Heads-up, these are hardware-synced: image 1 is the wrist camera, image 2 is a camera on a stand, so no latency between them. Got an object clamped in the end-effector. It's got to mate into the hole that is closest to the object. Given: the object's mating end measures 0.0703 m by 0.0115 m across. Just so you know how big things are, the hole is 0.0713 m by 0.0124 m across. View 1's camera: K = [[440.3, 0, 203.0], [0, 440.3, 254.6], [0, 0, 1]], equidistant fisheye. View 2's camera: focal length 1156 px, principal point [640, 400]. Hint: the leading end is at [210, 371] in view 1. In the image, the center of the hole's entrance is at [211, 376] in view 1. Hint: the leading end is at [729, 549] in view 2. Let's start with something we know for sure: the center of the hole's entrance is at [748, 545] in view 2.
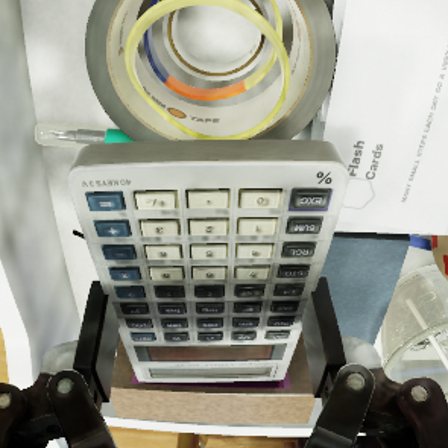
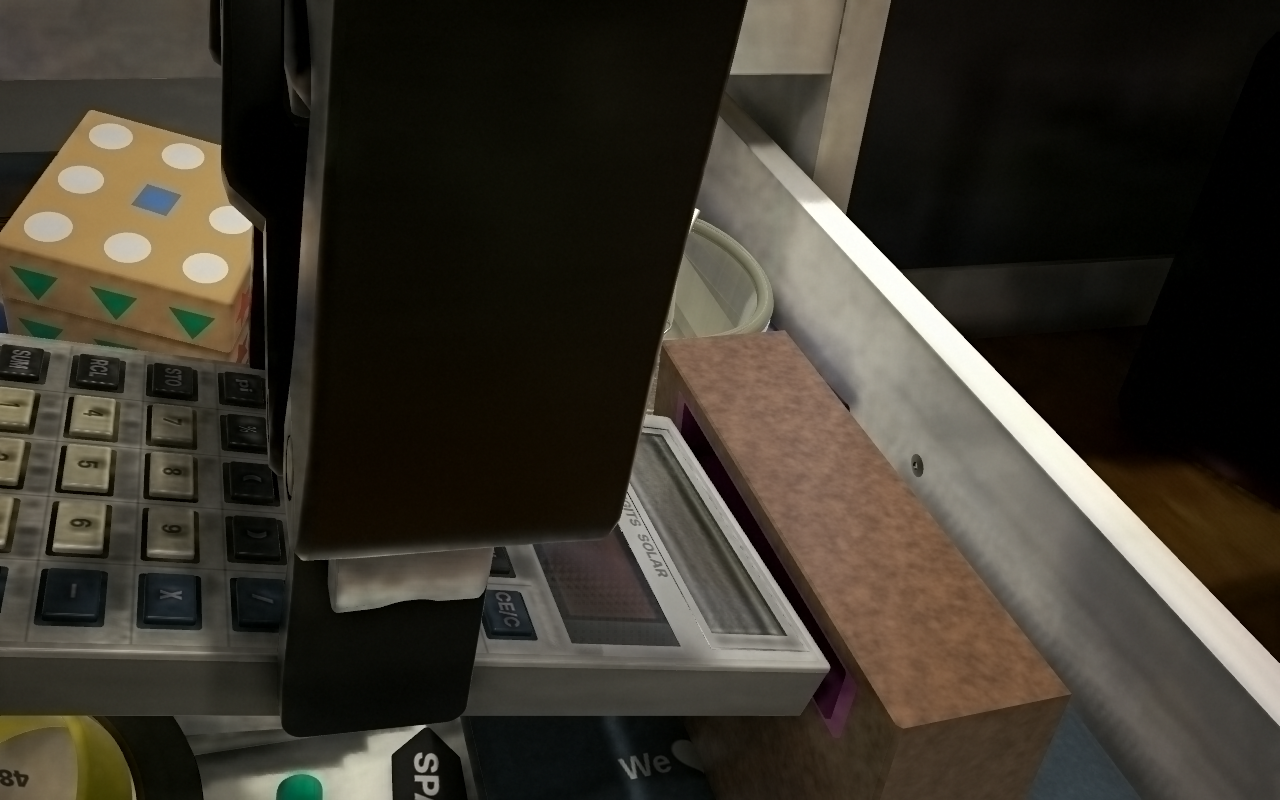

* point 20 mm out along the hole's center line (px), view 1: [211, 350]
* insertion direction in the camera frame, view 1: [0.01, 0.79, 0.61]
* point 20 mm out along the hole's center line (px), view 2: [639, 561]
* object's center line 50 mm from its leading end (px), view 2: [448, 529]
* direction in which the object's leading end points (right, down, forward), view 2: [0.89, 0.12, 0.43]
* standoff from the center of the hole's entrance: 3.7 mm
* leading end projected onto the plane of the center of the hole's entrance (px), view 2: [748, 547]
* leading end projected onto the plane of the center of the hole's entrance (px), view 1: [210, 376]

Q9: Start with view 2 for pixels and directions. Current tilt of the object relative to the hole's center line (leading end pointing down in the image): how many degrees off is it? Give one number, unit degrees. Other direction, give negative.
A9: 10.6

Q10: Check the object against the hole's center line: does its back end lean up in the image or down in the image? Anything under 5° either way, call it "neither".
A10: up

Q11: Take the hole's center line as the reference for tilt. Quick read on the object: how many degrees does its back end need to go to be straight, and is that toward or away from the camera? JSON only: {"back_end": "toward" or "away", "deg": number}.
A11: {"back_end": "away", "deg": 10.1}

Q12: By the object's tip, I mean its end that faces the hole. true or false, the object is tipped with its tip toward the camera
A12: false

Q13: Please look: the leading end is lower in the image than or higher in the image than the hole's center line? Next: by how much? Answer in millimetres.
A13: lower, 0.3 mm

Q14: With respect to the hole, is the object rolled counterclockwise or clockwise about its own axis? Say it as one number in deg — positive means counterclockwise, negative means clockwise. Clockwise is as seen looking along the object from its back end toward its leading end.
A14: 3.0

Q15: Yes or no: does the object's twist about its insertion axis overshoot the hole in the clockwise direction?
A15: No

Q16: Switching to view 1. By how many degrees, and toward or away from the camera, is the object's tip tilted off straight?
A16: 14.6 degrees, away from the camera.
